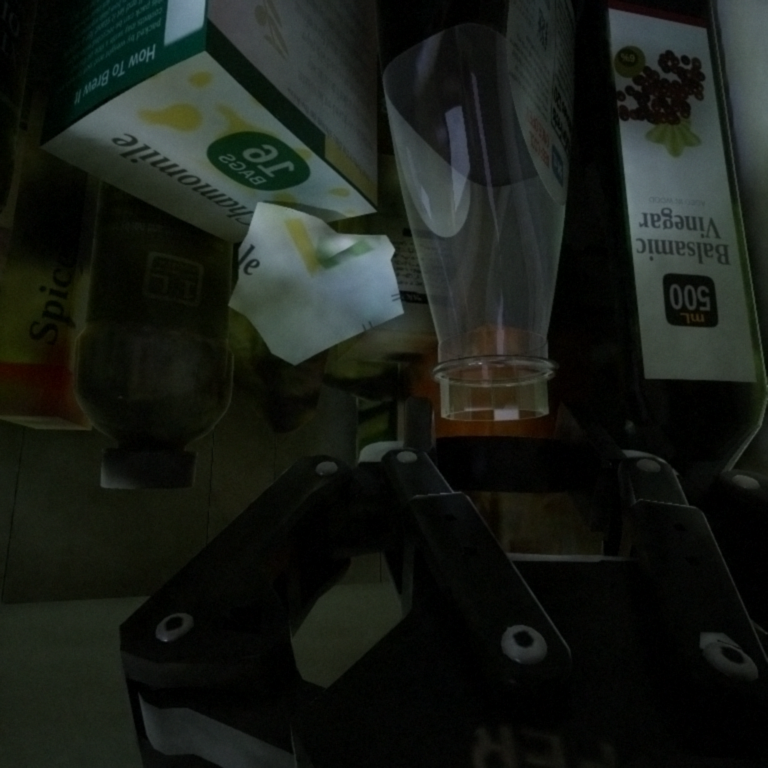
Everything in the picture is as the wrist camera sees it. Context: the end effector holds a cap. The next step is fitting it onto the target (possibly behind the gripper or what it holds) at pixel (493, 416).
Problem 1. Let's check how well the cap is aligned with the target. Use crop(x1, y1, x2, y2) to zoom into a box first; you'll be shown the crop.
crop(400, 360, 590, 550)
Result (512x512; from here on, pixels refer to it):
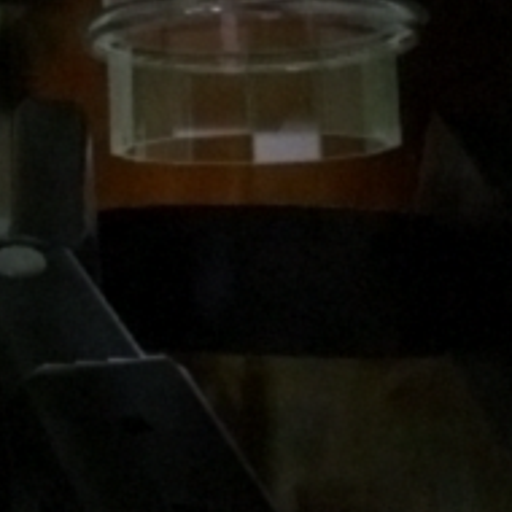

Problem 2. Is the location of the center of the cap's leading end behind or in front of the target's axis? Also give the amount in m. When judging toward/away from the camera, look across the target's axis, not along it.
Hard to tell from this view: probably between 0.0140 m in front and 0.0020 m in front. I'd look again from closer, or from another side.
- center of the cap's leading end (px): (257, 214)
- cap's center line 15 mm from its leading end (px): (260, 350)
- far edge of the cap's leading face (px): (257, 223)
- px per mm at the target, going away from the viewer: 1.0
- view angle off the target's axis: 83.3°
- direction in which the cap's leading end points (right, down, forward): [0.02, -0.99, 0.16]
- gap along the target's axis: 0.0079 m
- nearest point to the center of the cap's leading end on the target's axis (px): (254, 218)
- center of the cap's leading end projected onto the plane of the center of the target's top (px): (255, 144)
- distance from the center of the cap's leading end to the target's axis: 0.0065 m
